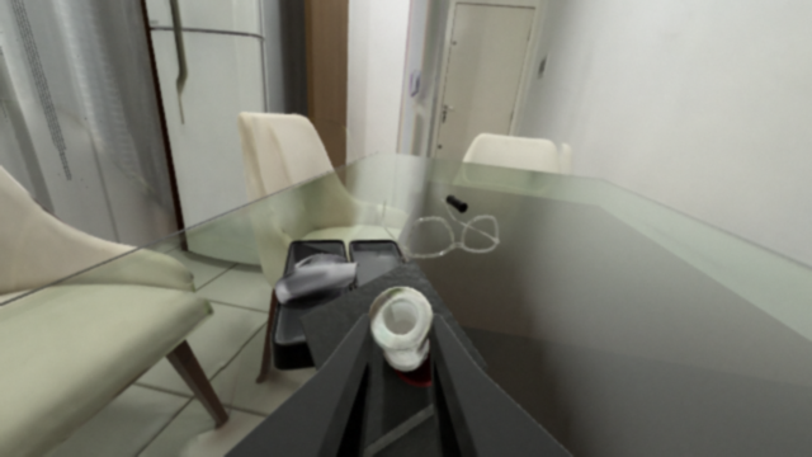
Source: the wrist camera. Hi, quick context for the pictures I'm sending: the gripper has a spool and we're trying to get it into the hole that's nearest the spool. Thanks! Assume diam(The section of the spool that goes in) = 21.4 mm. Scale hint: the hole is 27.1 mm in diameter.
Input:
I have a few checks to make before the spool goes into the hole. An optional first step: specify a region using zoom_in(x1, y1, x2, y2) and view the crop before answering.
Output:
zoom_in(340, 270, 510, 440)
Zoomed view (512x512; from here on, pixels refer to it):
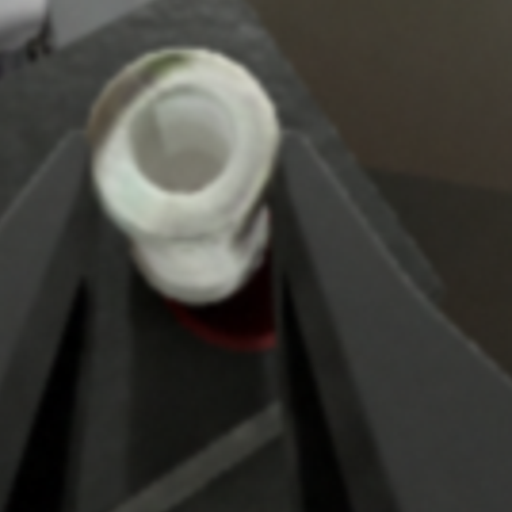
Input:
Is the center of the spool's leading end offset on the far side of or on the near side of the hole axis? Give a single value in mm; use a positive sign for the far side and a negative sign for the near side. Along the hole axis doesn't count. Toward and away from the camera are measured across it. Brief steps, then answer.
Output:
Leading end at (198, 227), hole at (246, 241)
Gap along the axis ≈ 3.2 mm
Pushed straight in, it lands at (199, 233)
Its miss has a component of 17.4 px to the far side
Scale that way ≈ 6.54 px/mm
Offset = 17.4 / 6.54 = 2.7 mm
Final answer: 2.7
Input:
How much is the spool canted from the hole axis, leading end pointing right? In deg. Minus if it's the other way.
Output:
-1
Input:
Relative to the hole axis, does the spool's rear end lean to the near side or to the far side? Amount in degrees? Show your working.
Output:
Leading end at (198, 227)
30 mm back along its center line: (187, 183)
If it were straight, that would be at (179, 153)
The difference has a component of 30.9 px to the near side
At about 7.62 px/mm, that's 30.9 / 7.62 = 4.1 mm
Its rear end leans asin(4.1 / 30) = 8° that way, so its leading end points to the far side
Final answer: 8 degrees to the near side
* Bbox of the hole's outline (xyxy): [159, 157, 334, 336]
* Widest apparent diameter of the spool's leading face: 147 px
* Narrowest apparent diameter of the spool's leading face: 139 px
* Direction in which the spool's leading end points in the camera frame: [0.05, 0.52, 0.86]
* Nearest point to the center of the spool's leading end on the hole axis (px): (245, 235)
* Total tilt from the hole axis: 8 degrees
